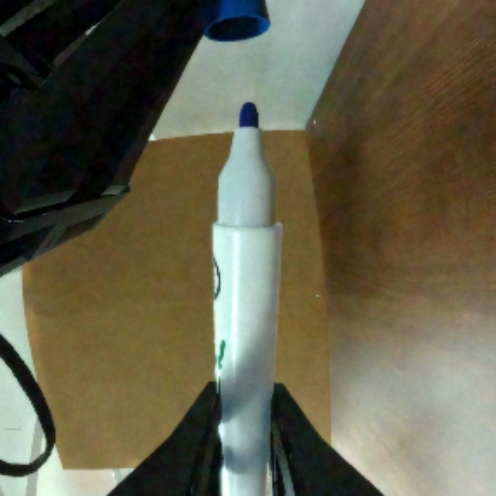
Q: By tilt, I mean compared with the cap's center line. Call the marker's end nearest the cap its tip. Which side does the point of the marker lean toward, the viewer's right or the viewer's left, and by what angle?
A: The viewer's right, 9°
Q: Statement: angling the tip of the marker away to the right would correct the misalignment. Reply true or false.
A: false
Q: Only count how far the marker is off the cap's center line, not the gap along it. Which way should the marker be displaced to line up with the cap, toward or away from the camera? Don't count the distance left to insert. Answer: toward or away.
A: away
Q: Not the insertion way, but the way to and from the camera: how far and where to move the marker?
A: 3.7 mm farther from the camera
